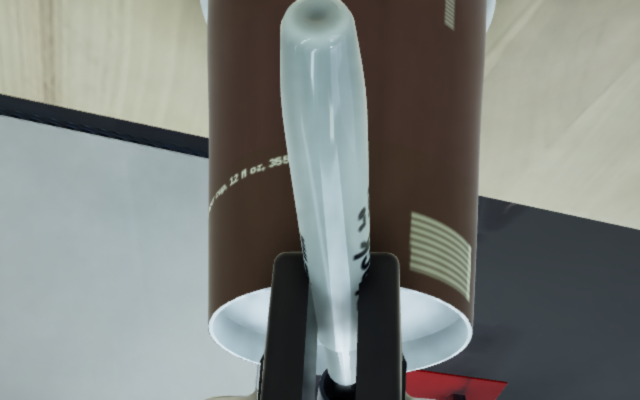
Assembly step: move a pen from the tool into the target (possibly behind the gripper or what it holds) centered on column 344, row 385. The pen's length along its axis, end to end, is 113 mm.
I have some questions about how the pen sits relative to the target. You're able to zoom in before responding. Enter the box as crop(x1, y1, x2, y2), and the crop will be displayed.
crop(300, 300, 400, 400)
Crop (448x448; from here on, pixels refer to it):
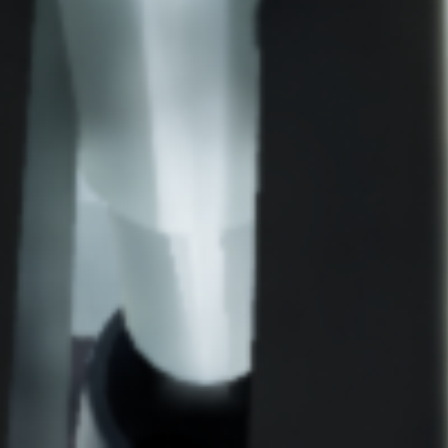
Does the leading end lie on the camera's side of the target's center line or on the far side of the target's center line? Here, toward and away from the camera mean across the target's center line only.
far side
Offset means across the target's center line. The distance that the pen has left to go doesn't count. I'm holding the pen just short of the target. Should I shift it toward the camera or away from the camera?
I should shift it toward the camera.
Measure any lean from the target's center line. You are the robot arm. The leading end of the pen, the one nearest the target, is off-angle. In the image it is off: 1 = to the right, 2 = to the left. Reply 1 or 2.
1
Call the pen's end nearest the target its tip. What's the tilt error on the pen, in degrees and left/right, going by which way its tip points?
5° right
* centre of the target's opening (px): (198, 381)
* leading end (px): (206, 300)
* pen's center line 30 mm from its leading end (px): (188, 84)
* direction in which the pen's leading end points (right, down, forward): [0.06, 0.52, 0.85]
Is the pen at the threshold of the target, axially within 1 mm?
no
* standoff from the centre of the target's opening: 8.9 mm
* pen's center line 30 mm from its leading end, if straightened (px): (252, 86)
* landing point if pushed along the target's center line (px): (195, 352)
